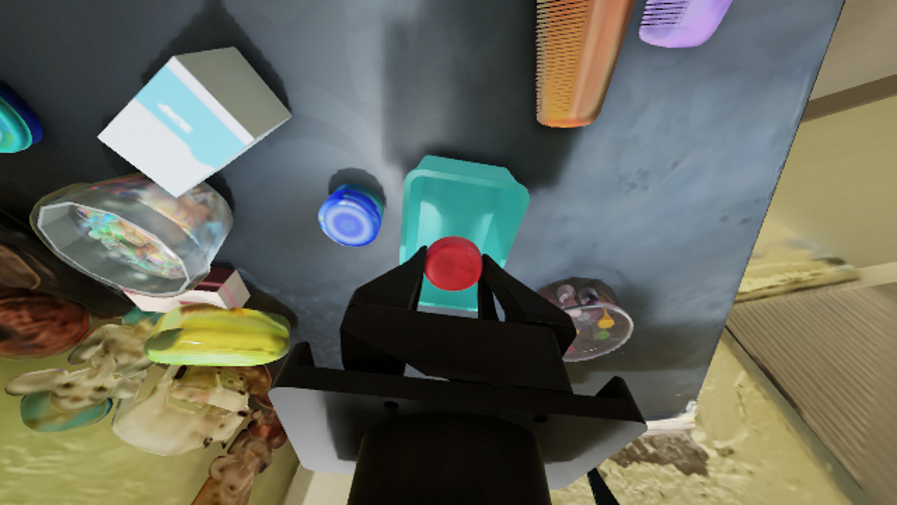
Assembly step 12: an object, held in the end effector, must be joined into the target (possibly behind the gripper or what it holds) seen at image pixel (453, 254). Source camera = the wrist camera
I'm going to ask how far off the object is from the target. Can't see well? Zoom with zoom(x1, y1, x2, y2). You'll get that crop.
zoom(310, 100, 600, 390)
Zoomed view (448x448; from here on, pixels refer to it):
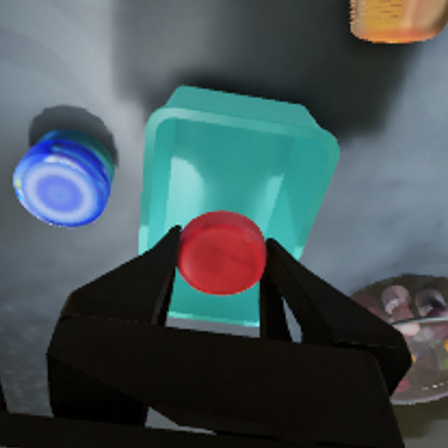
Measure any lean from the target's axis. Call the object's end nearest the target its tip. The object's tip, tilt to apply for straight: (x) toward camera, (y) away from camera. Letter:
x
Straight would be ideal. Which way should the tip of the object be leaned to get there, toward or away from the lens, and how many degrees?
Toward the lens, 6.5°
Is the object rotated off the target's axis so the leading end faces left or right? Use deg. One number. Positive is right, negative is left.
-0.6
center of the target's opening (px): (222,239)
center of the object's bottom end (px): (221,247)
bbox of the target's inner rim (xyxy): [142, 114, 335, 323]
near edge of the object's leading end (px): (222,209)
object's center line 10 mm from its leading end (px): (221,263)
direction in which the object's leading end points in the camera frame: [0.02, -0.57, 0.82]
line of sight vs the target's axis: 41.4°
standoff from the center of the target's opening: 5.5 mm
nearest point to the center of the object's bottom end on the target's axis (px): (221,248)
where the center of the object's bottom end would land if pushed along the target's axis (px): (221,238)
